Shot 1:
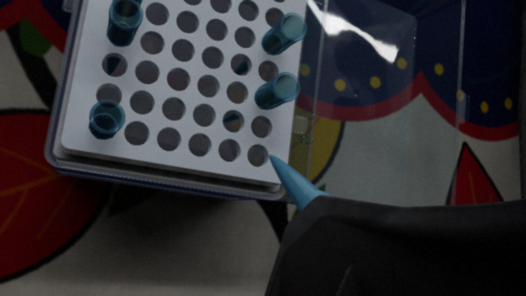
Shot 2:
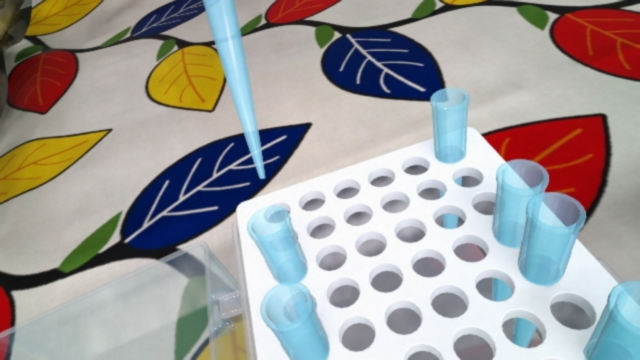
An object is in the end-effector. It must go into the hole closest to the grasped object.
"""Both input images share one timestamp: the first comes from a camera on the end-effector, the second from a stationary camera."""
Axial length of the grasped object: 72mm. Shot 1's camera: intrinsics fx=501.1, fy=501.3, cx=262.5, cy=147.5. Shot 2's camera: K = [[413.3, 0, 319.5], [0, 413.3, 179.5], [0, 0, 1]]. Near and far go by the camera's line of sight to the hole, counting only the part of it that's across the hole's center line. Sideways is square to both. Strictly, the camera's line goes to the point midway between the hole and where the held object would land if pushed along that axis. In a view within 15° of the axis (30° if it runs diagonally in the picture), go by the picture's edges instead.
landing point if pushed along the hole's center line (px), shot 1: (257, 160)
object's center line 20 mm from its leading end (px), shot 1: (284, 172)
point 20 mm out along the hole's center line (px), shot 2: (255, 161)
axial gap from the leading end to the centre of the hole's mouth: 12.6 mm
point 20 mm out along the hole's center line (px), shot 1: (280, 148)
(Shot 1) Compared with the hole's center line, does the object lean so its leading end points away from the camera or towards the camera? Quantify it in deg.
15° away
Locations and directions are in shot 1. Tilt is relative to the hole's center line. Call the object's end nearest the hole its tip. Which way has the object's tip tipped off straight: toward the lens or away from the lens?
Away from the lens, by 15°.
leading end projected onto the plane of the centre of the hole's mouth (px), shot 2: (275, 208)
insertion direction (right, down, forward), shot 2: [0.21, 0.69, 0.69]
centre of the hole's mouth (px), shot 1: (258, 155)
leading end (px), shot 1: (271, 156)
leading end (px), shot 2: (262, 177)
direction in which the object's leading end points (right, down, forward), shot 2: [0.17, 0.91, 0.38]
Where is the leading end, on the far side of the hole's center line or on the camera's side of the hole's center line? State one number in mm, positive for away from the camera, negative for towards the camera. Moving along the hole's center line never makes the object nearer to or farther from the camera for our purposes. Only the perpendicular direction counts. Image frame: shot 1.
-0.6
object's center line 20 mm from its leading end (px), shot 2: (244, 105)
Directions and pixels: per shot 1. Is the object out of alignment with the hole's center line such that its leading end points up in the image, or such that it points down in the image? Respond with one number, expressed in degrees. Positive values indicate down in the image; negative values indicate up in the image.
-16
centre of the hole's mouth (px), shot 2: (277, 211)
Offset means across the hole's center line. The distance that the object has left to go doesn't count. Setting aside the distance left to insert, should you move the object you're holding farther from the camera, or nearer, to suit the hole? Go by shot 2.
Nearer
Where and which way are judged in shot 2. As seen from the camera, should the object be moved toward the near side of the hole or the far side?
near
